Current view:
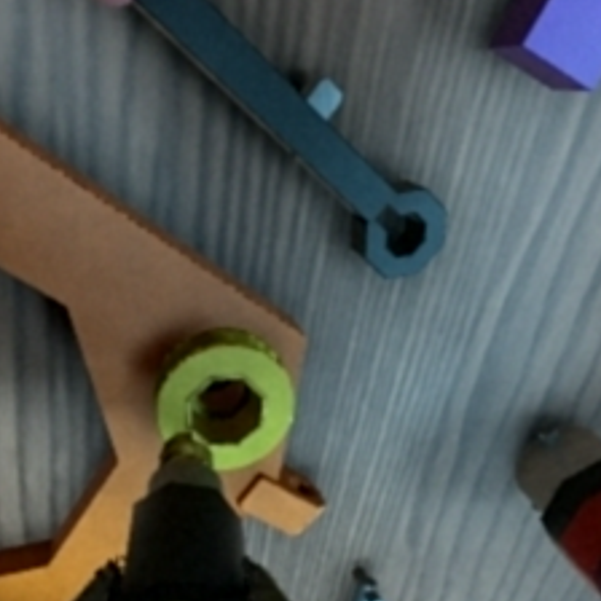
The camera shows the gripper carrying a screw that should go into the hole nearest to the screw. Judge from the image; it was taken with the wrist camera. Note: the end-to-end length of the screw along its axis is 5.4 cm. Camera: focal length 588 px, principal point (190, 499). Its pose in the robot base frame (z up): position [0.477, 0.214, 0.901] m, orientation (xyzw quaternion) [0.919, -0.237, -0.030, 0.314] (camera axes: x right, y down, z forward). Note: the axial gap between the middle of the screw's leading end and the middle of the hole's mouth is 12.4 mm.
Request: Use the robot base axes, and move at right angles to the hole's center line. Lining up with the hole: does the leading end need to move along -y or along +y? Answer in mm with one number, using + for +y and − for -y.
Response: -2.4
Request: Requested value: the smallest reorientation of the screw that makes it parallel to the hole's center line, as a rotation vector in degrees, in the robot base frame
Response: [3, 5, 0]
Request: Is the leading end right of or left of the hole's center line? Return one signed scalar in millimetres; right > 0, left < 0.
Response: -11.0
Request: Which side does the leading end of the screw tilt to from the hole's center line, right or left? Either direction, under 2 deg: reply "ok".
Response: Right
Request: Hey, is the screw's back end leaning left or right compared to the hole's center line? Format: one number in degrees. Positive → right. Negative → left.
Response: -6
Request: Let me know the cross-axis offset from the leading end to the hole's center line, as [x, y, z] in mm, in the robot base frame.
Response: [10.8, -2.4, 0.0]
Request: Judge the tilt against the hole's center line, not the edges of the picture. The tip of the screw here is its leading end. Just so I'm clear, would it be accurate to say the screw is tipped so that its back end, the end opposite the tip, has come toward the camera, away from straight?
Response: Yes
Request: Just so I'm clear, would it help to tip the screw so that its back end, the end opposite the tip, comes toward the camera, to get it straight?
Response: No
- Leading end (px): (186, 451)
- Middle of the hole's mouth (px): (225, 413)
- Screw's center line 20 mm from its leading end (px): (185, 503)
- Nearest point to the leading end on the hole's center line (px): (233, 438)
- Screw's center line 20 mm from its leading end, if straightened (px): (195, 504)
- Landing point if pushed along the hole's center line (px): (182, 425)
